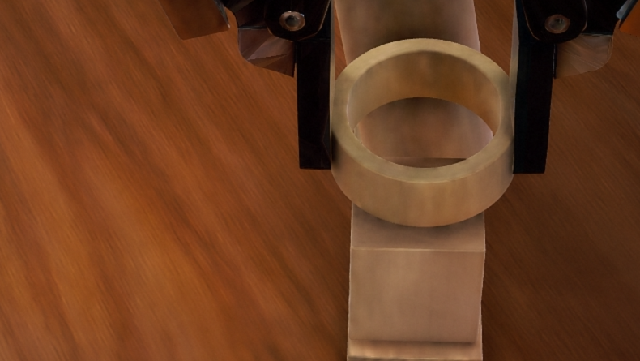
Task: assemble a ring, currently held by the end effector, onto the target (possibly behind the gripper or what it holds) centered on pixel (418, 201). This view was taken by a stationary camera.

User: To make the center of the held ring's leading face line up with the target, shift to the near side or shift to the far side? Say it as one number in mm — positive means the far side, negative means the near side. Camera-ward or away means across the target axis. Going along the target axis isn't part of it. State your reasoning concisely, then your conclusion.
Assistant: Lower end at (422, 155), target at (418, 201)
Gap along the axis ≈ 5.3 mm
Pushed straight on, it lands at (421, 173)
Its miss has a component of 28.2 px to the far side
Scale that way ≈ 3.21 px/mm
Offset = 28.2 / 3.21 = 8.8 mm
Answer: -8.8
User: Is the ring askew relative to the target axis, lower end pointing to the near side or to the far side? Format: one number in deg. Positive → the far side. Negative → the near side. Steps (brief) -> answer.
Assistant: If it were straight, the ring would be seen about 47° from end-on
It's seen about 41° from end-on
Its tail end leans 47 - 41 = 6° to the near side, so its lower end points to the far side
Answer: 6
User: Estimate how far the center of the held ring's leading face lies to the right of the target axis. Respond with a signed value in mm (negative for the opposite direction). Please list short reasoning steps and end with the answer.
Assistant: Lower end at (422, 155), target at (418, 201)
Gap along the axis ≈ 5.3 mm
Pushed straight on, it lands at (421, 173)
Its miss has a component of 2.0 px right
Scale that way ≈ 4.67 px/mm
Offset = 2.0 / 4.67 = 0.4 mm
Answer: 0.4
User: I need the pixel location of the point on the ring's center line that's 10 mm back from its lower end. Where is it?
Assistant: (423, 124)
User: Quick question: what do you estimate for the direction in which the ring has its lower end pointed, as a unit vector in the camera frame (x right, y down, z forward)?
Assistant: [0.03, 0.64, 0.77]
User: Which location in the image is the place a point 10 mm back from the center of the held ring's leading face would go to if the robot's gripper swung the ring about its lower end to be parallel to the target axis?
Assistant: (424, 120)
